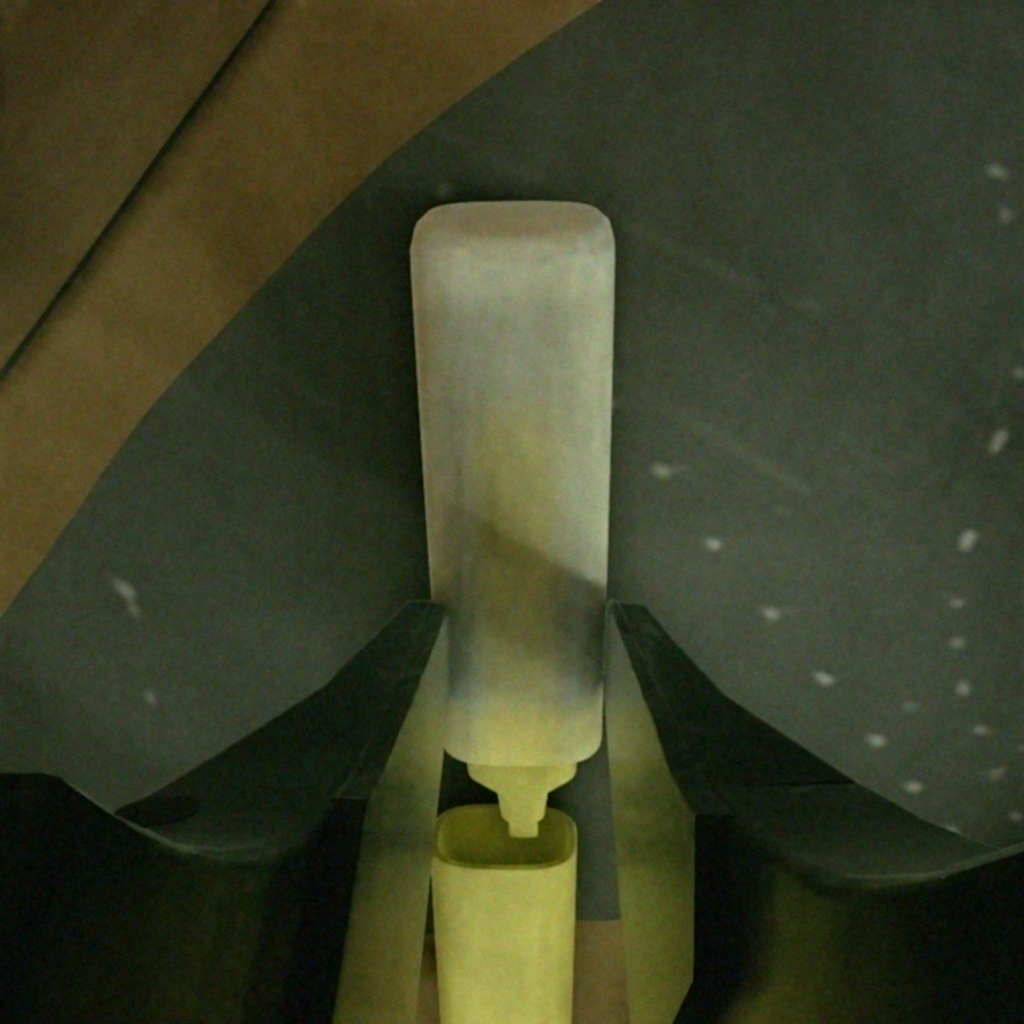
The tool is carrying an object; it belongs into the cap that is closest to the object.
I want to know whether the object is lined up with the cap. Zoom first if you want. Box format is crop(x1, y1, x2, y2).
crop(370, 650, 660, 940)
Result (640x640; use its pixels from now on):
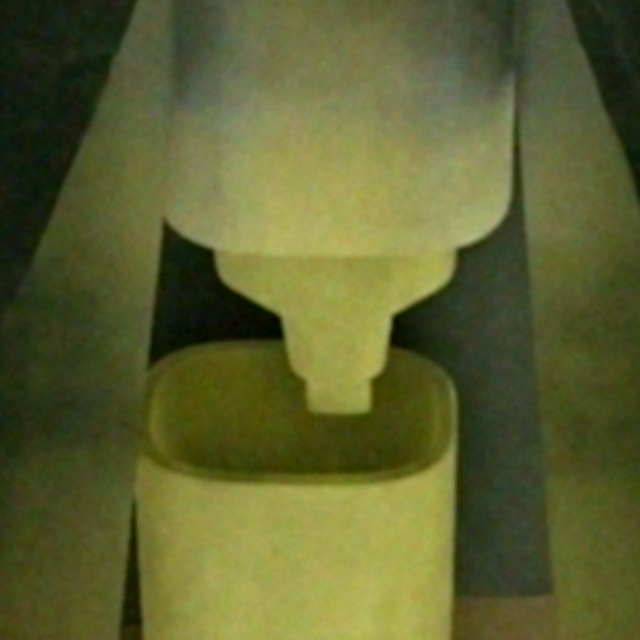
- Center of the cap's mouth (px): [294, 409]
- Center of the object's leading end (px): [338, 406]
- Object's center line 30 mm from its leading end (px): [332, 93]
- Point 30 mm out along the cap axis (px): [289, 63]
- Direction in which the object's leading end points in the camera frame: [0.02, 0.84, 0.54]
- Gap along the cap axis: 2.3 mm
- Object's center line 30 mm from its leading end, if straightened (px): [336, 53]
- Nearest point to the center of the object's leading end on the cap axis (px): [294, 384]
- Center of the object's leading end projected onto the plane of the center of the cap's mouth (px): [338, 432]
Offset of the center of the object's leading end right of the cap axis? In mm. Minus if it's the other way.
3.2
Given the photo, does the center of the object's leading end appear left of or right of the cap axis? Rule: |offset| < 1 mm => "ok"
Right
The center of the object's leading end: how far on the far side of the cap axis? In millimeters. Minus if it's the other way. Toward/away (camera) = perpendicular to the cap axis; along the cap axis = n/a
-2.4
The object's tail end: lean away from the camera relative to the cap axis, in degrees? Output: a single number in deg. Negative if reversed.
-8
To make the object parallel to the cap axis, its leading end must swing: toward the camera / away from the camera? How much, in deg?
Toward, 8°
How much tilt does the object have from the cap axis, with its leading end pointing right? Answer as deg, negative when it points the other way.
1
